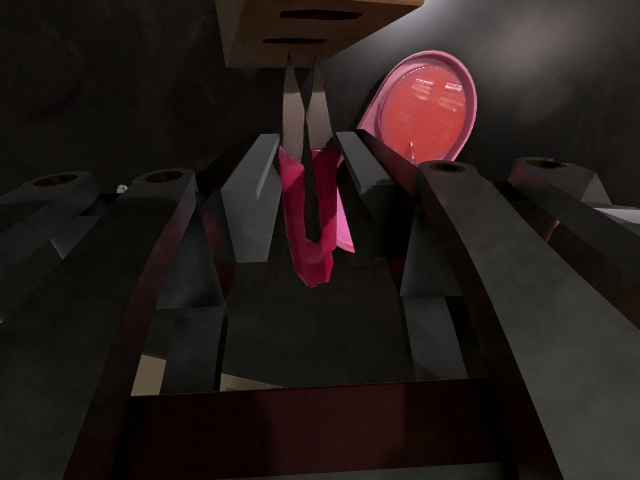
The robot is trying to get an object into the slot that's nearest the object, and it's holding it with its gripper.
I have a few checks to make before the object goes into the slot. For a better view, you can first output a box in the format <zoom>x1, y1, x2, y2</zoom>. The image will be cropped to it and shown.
<zoom>150, 0, 390, 240</zoom>
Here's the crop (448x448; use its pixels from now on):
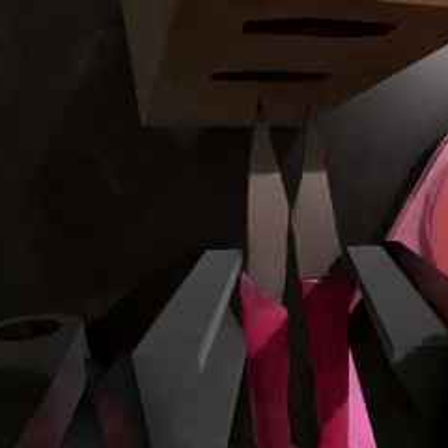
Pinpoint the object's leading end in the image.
(283, 98)
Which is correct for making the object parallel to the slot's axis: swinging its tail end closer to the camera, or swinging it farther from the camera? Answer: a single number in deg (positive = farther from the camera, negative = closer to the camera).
0
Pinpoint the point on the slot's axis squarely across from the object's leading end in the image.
(273, 96)
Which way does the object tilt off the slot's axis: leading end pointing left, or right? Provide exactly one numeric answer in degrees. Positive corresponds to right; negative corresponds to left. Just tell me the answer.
0
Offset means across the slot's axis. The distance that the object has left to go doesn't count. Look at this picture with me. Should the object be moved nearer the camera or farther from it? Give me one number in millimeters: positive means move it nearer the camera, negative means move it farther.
+2.3 mm
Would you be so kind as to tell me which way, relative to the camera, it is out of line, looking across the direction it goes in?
Away from the camera
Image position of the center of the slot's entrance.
(272, 76)
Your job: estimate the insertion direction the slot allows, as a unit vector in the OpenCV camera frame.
[-0.06, -0.91, -0.41]
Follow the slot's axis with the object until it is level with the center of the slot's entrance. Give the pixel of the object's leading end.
(281, 79)
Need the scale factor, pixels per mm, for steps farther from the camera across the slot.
1.4
